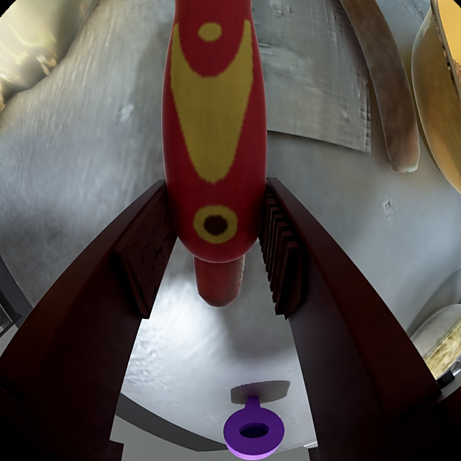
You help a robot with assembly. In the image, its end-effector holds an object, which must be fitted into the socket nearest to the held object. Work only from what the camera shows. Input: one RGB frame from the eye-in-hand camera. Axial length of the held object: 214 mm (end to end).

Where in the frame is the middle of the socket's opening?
[254, 430]
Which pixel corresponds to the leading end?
[219, 259]
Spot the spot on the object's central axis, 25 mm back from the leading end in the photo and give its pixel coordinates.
[216, 196]
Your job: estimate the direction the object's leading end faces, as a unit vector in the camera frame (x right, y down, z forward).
[0.01, 0.92, 0.40]
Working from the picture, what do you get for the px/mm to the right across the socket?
0.9
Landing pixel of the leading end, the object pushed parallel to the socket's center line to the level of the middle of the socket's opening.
[234, 438]
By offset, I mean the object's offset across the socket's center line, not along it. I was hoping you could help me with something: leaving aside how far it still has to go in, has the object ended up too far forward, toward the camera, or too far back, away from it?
forward
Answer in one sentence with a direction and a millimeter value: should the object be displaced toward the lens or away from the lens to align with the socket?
It should be displaced 10.8 mm away from the lens.
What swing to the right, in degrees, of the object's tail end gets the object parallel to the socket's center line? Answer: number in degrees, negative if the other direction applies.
-1
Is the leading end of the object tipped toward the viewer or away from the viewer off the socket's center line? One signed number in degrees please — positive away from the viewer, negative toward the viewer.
10
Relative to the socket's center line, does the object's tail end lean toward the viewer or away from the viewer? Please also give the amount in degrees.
10° toward
